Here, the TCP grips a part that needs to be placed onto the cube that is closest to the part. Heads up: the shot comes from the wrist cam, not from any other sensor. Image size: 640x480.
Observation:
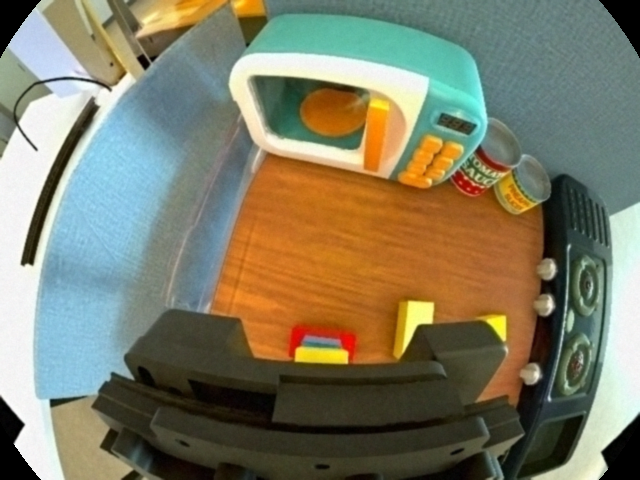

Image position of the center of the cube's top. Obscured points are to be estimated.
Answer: (319, 362)

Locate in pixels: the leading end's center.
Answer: (320, 368)

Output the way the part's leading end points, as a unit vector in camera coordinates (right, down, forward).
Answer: [-0.01, 0.38, 0.92]

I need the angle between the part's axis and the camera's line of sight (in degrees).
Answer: 7°

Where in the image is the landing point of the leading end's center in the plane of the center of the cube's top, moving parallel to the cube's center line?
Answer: (320, 365)

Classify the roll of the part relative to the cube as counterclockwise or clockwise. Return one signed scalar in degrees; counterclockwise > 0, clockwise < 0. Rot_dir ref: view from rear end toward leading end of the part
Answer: +4

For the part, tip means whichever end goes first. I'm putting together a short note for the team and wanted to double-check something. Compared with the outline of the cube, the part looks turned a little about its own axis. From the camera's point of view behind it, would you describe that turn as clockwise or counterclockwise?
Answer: Counterclockwise

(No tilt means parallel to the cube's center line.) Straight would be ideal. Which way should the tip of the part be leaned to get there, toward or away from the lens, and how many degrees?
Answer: Toward the lens, 10°

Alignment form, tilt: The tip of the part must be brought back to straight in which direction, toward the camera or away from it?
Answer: The tip must be brought back 10° toward the camera.

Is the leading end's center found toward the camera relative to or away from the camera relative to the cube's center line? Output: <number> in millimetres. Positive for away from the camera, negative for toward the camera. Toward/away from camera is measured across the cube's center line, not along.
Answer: +1.7

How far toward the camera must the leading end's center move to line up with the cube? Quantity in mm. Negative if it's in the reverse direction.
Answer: +1.7
